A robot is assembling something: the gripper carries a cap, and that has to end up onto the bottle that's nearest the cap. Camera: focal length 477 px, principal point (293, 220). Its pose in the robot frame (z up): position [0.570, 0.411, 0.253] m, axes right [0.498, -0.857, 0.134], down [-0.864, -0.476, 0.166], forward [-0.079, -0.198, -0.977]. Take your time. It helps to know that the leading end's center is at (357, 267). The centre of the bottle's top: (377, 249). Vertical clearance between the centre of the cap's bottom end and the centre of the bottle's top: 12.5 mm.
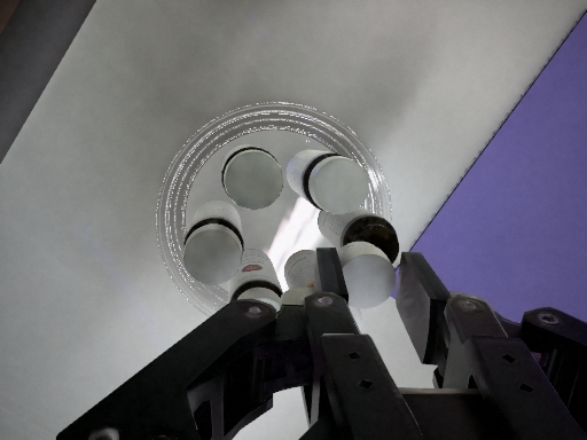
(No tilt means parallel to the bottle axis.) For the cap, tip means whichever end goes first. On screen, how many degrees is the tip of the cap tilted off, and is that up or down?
7.7°, up

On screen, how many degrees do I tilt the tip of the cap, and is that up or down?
7.7°, down

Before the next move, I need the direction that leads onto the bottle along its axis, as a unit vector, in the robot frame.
[0.00, 0.00, -1.00]

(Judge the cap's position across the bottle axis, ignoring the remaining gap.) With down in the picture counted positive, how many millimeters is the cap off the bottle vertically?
3.7 mm

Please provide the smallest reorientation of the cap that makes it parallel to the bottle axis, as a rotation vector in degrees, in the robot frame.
[-3, 7, 0]

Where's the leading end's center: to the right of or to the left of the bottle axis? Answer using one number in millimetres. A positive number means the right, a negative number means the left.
-11.5

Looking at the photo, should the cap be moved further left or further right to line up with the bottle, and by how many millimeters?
Further right, 11.5 mm

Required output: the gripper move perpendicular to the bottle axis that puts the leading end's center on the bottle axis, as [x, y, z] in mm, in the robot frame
[8.9, -8.1, 0.0]

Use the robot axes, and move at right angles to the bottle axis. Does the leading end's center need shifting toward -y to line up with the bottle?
Yes

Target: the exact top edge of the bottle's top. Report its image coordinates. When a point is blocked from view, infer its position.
(378, 226)

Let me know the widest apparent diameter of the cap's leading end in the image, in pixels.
56

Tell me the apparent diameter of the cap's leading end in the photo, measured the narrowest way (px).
49

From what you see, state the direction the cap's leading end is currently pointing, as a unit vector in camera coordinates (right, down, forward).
[-0.11, -0.30, 0.95]

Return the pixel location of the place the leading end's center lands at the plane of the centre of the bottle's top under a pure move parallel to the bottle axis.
(349, 258)
